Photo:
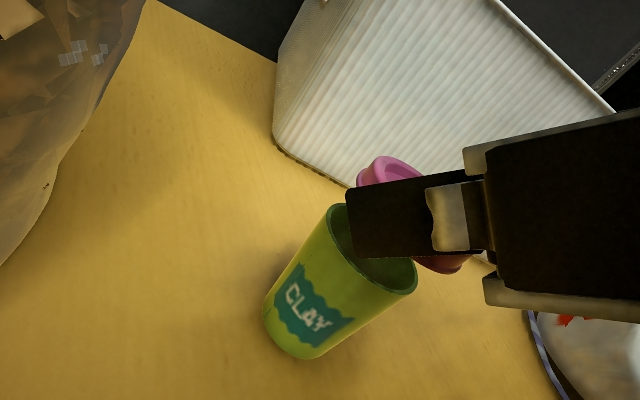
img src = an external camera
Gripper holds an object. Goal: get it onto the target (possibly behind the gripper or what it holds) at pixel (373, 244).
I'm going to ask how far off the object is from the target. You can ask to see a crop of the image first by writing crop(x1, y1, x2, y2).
crop(280, 130, 520, 370)
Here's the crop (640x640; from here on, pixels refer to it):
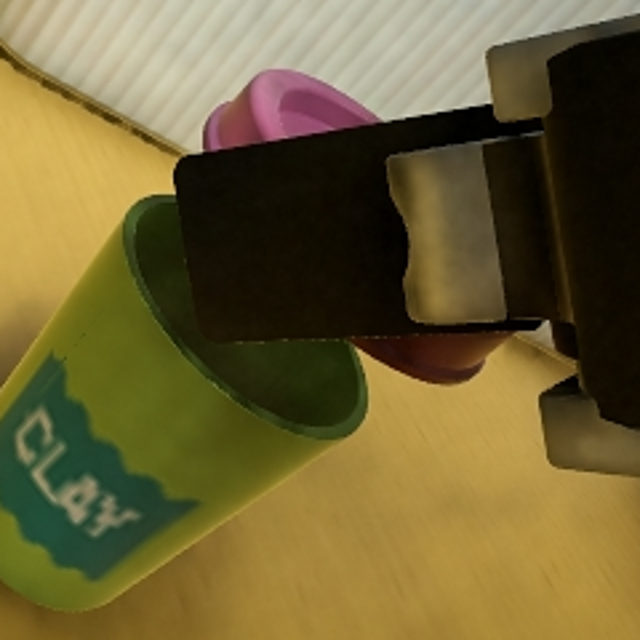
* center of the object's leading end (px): [343, 235]
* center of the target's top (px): [249, 306]
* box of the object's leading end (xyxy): [201, 108, 479, 385]
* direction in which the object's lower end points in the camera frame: [-0.57, 0.67, 0.47]
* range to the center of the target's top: 14.8 cm
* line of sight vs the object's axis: 69°
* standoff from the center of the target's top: 18 mm
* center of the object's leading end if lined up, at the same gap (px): [330, 225]
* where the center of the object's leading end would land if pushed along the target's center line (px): [261, 315]
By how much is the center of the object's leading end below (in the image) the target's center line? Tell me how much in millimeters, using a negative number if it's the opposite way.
+2
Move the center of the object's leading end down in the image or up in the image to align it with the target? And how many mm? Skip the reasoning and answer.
2 mm up
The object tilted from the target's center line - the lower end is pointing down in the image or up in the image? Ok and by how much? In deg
1° up
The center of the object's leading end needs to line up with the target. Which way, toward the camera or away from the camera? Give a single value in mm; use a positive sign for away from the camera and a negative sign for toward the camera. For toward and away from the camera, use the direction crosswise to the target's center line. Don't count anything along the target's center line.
0
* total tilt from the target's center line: 1°
